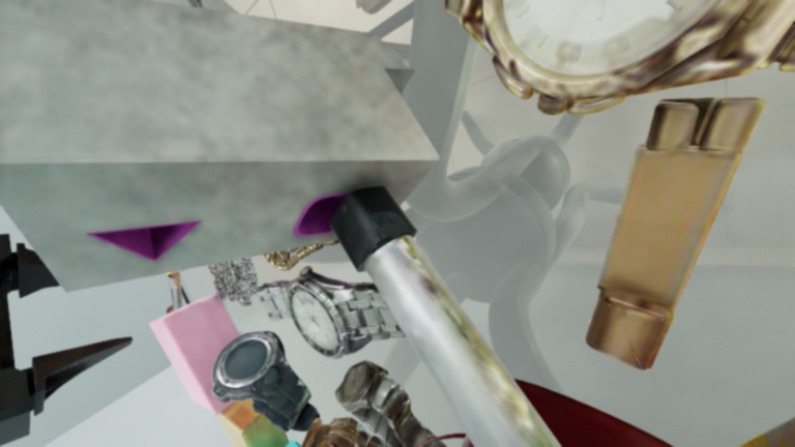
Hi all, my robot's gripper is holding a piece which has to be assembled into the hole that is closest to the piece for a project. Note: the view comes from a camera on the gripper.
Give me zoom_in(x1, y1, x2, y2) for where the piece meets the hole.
zoom_in(290, 90, 610, 410)
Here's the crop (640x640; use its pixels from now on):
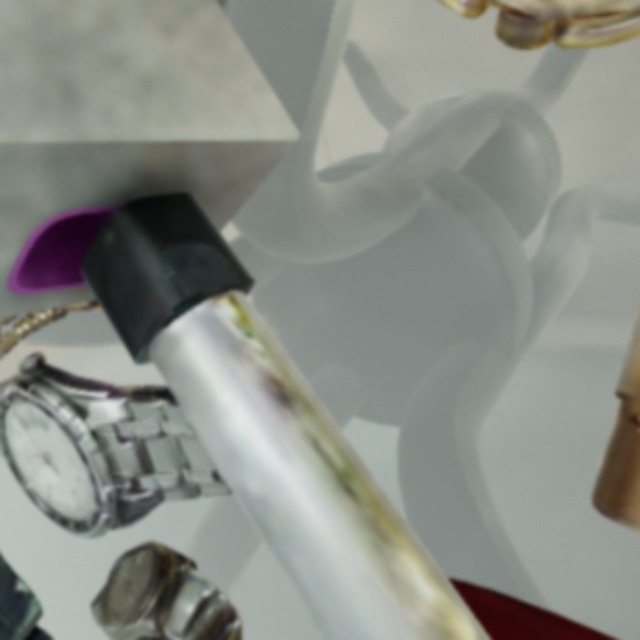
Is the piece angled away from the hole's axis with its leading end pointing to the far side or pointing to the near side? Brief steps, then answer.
If it were straight, the piece would be seen about 64° from end-on
It's seen about 62° from end-on
Its tail end leans 64 - 62 = 2° to the near side, so its leading end points to the far side
=> Far side
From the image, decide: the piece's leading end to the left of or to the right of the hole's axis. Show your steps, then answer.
Leading end at (134, 230), hole at (84, 251)
Gap along the axis ≈ 0.5 mm
Pushed straight in, it lands at (132, 227)
Its miss has a component of 53.7 px right
Scale that way ≈ 8.35 px/mm
Offset = 53.7 / 8.35 = 6.4 mm
=> Right
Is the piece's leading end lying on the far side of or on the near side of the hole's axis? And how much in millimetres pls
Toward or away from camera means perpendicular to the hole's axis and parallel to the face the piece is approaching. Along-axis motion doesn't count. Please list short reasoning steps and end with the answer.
Leading end at (134, 230), hole at (84, 251)
Gap along the axis ≈ 0.5 mm
Pushed straight in, it lands at (132, 227)
Its miss has a component of 2.8 px to the near side
Scale that way ≈ 3.74 px/mm
Offset = 2.8 / 3.74 = 0.7 mm
=> Near side, 0.7 mm
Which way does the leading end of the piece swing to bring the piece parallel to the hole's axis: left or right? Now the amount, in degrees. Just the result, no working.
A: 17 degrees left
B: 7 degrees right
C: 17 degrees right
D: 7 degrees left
B
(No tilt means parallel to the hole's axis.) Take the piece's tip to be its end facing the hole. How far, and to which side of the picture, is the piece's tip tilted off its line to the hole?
7° to the left
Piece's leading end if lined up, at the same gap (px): (86, 254)
